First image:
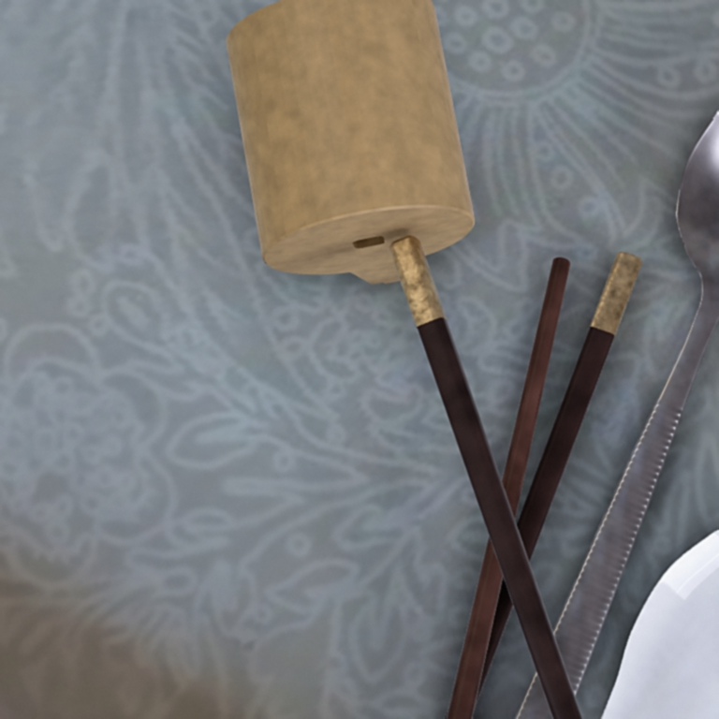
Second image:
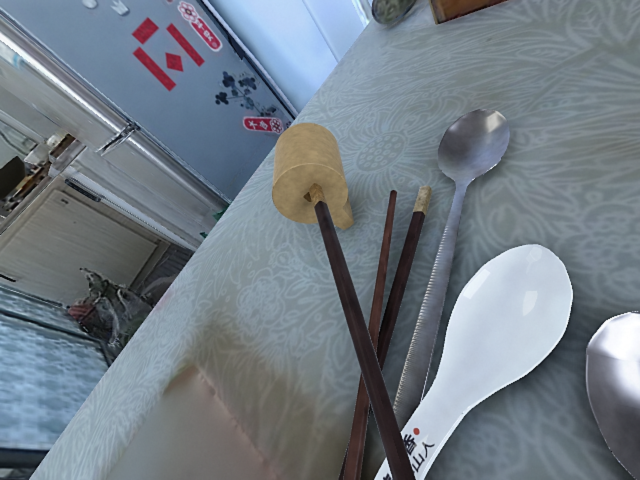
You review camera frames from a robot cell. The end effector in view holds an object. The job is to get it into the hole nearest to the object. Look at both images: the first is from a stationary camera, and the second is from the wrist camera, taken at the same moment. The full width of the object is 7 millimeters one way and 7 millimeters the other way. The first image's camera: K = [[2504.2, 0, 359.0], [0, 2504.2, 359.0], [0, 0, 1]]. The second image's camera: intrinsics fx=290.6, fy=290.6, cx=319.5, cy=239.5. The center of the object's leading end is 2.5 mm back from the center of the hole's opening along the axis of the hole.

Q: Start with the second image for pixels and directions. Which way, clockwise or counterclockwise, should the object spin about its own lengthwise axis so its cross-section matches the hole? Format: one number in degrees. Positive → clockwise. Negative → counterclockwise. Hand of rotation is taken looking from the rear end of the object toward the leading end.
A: +8
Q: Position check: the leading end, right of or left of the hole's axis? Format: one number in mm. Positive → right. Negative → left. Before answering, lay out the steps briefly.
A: Leading end at (315, 187), hole at (310, 196)
Gap along the axis ≈ 2.5 mm
Pushed straight in, it lands at (314, 185)
Its miss has a component of 5.4 px right
Scale that way ≈ 1.47 px/mm
Offset = 5.4 / 1.47 = 3.7 mm
Answer: +3.7
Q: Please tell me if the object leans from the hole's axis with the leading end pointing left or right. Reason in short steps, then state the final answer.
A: Leading end at (315, 187)
50 mm back along its center line: (329, 235)
If it were straight, that would be at (320, 243)
The difference has a component of 9.8 px right
At about 1.85 px/mm, that's 9.8 / 1.85 = 5.3 mm
Its rear end leans asin(5.3 / 50) = 6° that way, so its leading end points left
Answer: Left
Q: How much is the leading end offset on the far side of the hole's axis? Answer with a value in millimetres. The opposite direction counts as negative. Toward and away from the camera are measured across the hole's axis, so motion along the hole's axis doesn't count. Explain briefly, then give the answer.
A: The second image: leading end at (315, 187), hole at (310, 196)
The first image: leading end at (403, 240), hole at (369, 242)
Let g be the gap along the axis, d the offset away from the second image's camera, and s the offset to the right in the second image
s ≈ 3.7 mm
In the second image it looks -5.5 mm out along the axis: 0.62 g + 0.78 d - 0.01 s = -5.5
In the first image it looks 1.0 mm out along the axis: 0.96 g + 0.22 d + 0.15 s = 1.0
Solving: g = 2.5 mm, d = -9.0 mm
Answer: -9.0
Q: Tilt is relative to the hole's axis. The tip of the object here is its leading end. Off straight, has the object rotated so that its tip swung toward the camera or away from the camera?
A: Away from the camera
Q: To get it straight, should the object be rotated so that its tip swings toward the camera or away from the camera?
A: Toward the camera
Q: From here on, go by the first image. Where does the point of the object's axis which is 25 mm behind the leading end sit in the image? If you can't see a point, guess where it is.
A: (436, 335)
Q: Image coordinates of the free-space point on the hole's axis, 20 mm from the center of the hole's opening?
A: (383, 321)
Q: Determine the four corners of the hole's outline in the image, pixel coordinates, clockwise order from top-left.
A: (351, 241), (382, 235), (386, 243), (355, 249)
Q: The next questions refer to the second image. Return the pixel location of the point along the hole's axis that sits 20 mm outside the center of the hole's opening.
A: (311, 216)
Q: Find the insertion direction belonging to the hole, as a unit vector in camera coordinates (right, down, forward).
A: [-0.07, -0.73, 0.68]
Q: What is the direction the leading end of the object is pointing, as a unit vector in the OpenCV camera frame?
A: [-0.17, -0.64, 0.75]
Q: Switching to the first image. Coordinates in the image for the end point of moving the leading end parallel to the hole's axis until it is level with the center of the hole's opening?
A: (401, 230)
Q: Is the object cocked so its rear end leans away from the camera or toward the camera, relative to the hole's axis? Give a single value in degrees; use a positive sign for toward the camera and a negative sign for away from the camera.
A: +1
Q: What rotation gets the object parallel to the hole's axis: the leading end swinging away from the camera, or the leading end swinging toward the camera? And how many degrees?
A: Toward, 1 degree
